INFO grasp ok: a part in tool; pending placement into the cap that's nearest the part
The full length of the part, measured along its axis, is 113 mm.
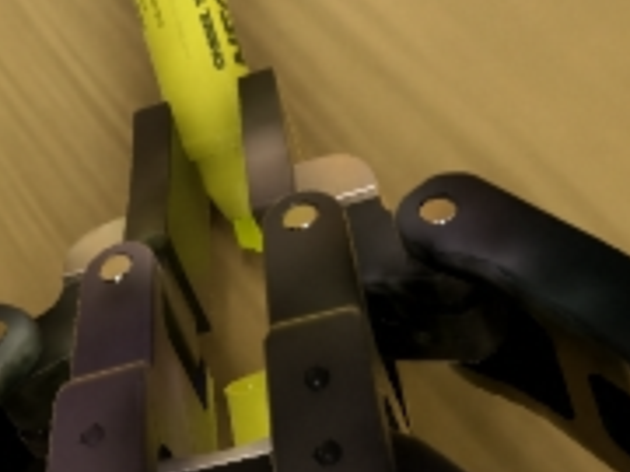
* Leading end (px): (262, 254)
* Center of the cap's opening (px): (265, 379)
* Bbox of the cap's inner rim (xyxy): [229, 367, 301, 392]
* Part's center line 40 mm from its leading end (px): (197, 41)
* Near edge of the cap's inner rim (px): (267, 387)
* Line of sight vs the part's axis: 81°
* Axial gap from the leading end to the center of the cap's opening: 19.9 mm
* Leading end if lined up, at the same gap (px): (233, 263)
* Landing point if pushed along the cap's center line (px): (295, 369)
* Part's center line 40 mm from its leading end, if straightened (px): (202, 41)
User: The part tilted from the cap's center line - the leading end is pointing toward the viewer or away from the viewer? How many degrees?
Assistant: Away, 4°
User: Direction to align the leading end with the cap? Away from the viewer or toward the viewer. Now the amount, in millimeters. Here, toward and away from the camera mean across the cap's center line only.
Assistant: Hard to tell from this view: somewhere between 7.0 mm toward and 5.0 mm away. I'd look again from closer, or from another side.
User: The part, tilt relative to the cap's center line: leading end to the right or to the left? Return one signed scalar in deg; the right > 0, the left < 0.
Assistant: 1
